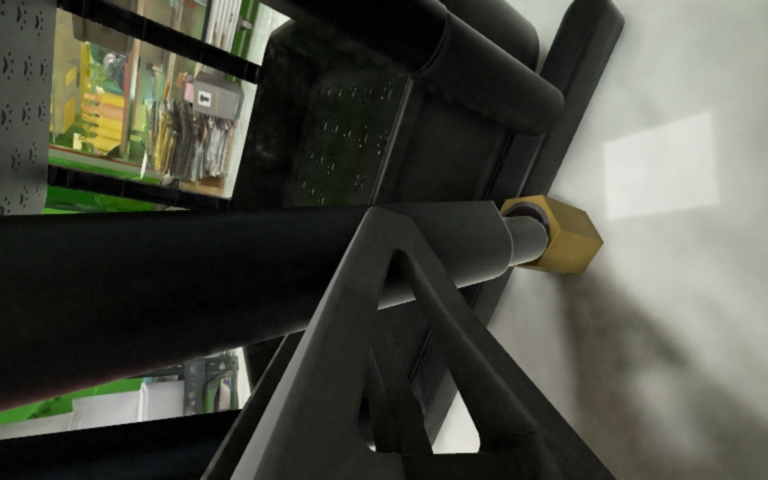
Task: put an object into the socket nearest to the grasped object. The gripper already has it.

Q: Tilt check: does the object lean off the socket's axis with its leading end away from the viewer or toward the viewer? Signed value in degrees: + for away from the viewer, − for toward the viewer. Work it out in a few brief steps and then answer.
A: Leading end at [525, 238]
50 mm back along its center line: [456, 249]
If it were straight, that would be at [451, 219]
The difference has a component of 11.1 px toward the viewer
At about 1.84 px/mm, that's 11.1 / 1.84 = 6.0 mm
Its back end leans asin(6.0 / 50) = 7° that way, so its leading end points away from the viewer
Answer: 7
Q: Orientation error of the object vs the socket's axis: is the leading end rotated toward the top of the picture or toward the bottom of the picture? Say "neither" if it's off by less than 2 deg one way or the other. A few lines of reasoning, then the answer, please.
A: Leading end at [525, 238]
50 mm back along its center line: [456, 249]
If it were straight, that would be at [451, 219]
The difference has a component of 27.1 px toward the bottom of the picture
At about 2.56 px/mm, that's 27.1 / 2.56 = 10.6 mm
Its back end leans asin(10.6 / 50) = 12° that way, so its leading end points toward the top of the picture
Answer: Up
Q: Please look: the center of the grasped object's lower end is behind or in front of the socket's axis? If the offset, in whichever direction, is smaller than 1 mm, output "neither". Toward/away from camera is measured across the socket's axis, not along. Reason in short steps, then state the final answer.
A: Leading end at [525, 238], socket at [520, 230]
Gap along the axis ≈ 8.8 mm
Pushed straight in, it lands at [536, 241]
Its miss has a component of 18.4 px toward the viewer
Scale that way ≈ 1.78 px/mm
Offset = 18.4 / 1.78 = 10.3 mm
Answer: In front
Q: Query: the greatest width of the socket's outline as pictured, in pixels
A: 51 px
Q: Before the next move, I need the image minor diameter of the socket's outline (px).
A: 44 px
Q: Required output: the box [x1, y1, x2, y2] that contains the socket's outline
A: [499, 206, 544, 255]
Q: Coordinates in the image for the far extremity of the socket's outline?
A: [500, 225]
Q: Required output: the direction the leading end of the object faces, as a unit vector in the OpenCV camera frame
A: [0.79, -0.09, 0.60]
